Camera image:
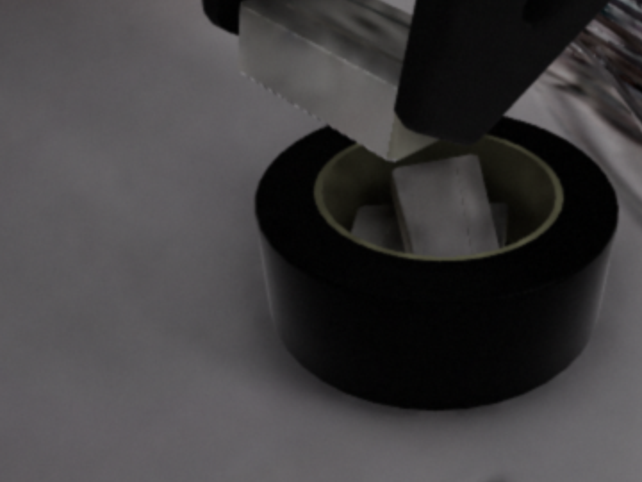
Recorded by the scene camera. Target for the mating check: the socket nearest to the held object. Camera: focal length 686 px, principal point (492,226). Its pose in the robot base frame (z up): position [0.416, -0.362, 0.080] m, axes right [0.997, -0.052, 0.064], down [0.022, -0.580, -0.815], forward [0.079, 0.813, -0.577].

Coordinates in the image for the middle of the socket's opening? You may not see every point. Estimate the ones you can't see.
(440,184)
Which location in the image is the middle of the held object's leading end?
(357,93)
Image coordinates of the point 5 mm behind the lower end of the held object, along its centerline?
(363,55)
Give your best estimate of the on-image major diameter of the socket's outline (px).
235
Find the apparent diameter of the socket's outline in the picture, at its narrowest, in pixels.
124
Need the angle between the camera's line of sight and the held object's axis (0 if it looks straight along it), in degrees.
67
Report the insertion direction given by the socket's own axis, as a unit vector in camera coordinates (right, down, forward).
[-0.06, 0.81, 0.58]
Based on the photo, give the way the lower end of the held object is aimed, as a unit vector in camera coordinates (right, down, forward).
[-0.24, 0.82, 0.52]
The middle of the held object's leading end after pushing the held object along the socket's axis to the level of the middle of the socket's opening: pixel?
(365,237)
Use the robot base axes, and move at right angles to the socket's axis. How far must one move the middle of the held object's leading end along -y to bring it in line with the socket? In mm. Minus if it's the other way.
-15
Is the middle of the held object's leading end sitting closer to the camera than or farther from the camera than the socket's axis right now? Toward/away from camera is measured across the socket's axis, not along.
Closer
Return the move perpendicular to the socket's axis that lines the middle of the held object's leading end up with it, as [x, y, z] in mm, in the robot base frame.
[10.5, 14.7, 0.0]
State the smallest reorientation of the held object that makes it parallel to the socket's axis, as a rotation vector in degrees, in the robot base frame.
[2, -10, 0]
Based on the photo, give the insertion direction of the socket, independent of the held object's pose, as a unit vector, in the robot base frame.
[0.00, 0.00, -1.00]
